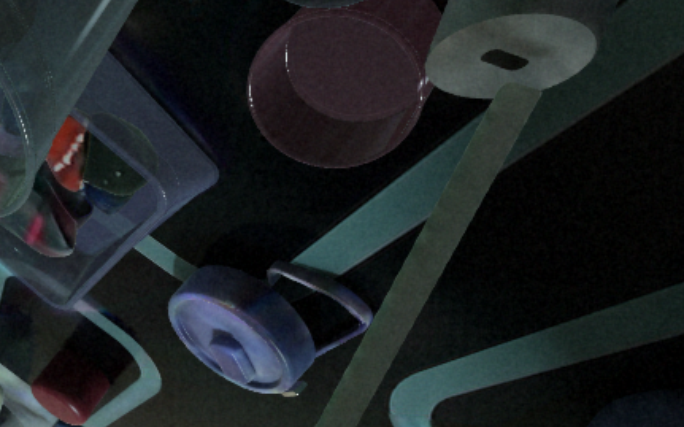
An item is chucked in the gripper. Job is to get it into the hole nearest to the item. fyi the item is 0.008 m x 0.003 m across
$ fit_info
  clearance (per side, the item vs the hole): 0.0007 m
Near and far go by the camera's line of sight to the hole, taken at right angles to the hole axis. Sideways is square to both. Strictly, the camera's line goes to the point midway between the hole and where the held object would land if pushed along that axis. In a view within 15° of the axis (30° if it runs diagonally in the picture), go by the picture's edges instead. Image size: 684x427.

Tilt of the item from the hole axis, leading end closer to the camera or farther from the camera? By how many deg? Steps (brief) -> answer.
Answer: If it were straight, the item would be seen about 59° from end-on
It's seen about 63° from end-on
Its rear end leans 63 - 59 = 4° farther from the camera, so its leading end points closer to the camera
Answer: closer, 4°

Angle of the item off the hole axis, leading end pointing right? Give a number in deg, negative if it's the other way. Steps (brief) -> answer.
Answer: Leading end at (521, 89)
50 mm back along its center line: (400, 308)
If it were straight, that would be at (431, 309)
The difference has a component of 29.7 px left
At about 5.23 px/mm, that's 29.7 / 5.23 = 5.7 mm
Its rear end leans asin(5.7 / 50) = 7° that way, so its leading end points right
Answer: 7

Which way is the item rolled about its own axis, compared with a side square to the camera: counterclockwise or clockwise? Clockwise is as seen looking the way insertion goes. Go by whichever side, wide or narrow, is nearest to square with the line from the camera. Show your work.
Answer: Across its leading end, its midline runs from (502, 83) to (539, 95)
Square to the camera, that would run from (498, 87) to (543, 91)
So it's rolled about 23° clockwise
Answer: clockwise

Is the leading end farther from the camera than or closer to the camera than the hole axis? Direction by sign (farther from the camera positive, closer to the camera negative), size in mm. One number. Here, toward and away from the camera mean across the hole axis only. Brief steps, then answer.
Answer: Leading end at (521, 89), hole at (504, 60)
Gap along the axis ≈ 7.4 mm
Pushed straight in, it lands at (535, 55)
Its miss has a component of 4.0 px closer to the camera
Scale that way ≈ 3.17 px/mm
Offset = 4.0 / 3.17 = 1.3 mm
Answer: -1.3
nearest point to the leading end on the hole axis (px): (490, 93)
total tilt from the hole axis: 7°
